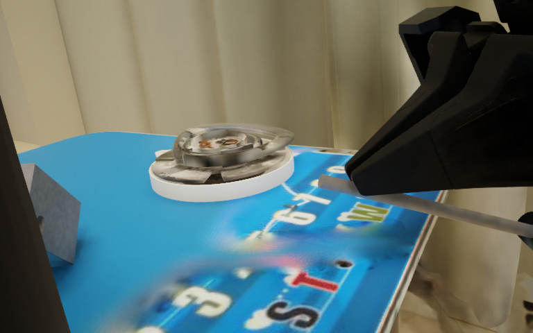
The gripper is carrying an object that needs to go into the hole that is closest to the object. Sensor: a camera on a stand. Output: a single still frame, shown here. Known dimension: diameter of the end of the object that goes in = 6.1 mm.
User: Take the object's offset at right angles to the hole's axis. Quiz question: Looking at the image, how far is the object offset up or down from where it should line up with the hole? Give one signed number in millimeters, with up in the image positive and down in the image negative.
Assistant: +7.2 mm

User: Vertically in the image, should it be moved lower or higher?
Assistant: Lower

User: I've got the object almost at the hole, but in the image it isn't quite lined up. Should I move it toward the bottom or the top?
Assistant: bottom

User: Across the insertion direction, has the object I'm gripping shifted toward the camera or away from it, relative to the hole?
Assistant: It has shifted toward the camera.

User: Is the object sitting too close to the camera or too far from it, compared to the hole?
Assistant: Too close

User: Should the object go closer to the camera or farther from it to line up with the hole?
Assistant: Farther

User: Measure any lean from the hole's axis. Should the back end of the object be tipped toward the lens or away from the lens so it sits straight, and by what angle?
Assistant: Toward the lens, 11°

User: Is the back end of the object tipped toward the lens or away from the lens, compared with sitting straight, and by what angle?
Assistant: Away from the lens, 11°

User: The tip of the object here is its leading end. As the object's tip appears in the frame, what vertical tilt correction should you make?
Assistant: Tip tilted down

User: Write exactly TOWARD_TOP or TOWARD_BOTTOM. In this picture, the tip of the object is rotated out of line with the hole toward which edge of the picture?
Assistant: TOWARD_TOP
